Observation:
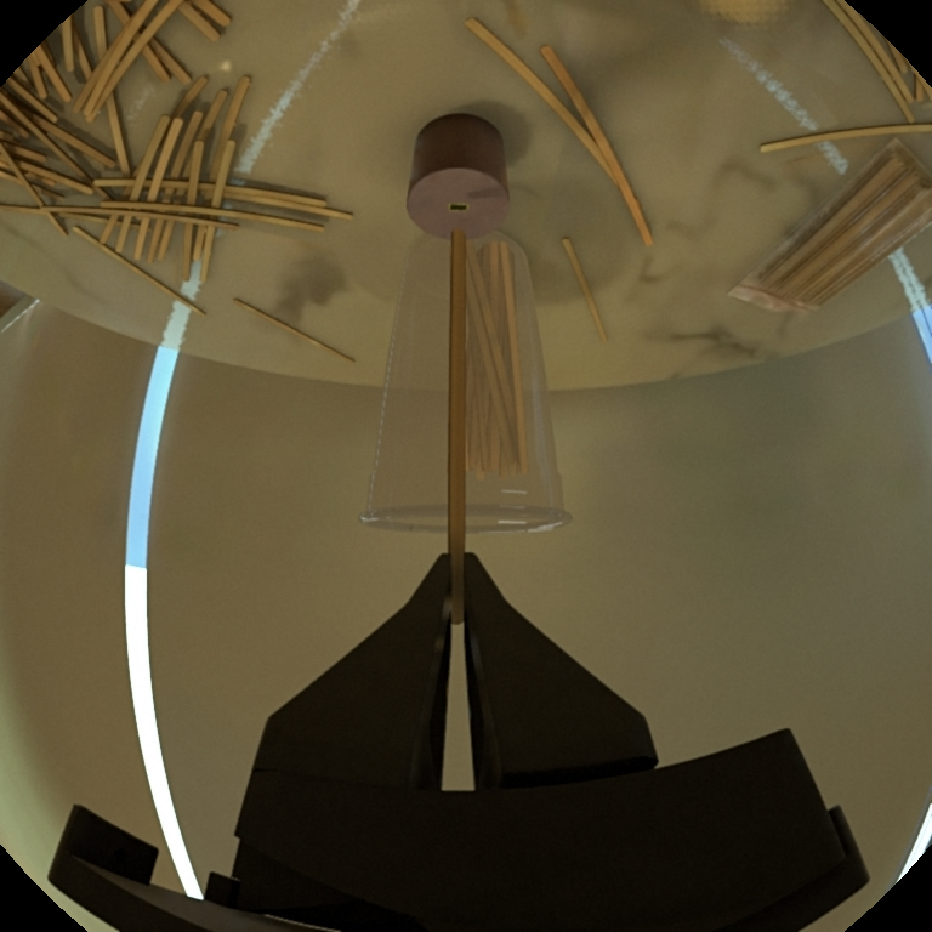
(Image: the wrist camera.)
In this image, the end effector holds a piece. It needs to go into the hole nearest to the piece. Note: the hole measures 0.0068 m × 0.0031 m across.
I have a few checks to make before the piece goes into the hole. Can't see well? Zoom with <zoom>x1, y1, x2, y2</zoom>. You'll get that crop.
<zoom>400, 150, 530, 280</zoom>
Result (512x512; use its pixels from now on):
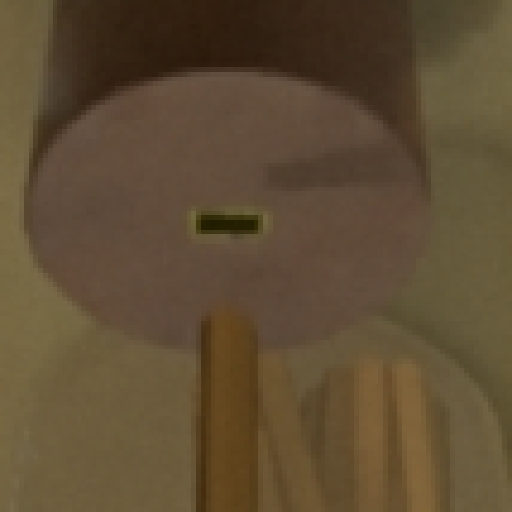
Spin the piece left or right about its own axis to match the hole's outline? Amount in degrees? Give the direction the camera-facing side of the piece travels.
Hard to tell from this view: somewhere between 38 deg left and 6 deg left. I'd look again from closer, or from another side.
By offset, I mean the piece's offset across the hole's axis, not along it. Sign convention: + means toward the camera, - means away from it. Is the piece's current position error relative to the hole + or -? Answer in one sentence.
The error is +.
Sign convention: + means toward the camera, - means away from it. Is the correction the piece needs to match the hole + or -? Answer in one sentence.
The correction is -.
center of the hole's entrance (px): (228, 224)
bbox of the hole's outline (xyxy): [193, 212, 263, 235]
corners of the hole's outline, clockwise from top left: (194, 212), (263, 214), (261, 235), (193, 234)
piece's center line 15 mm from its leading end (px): (227, 438)
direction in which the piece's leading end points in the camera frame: [0.00, -0.99, 0.13]
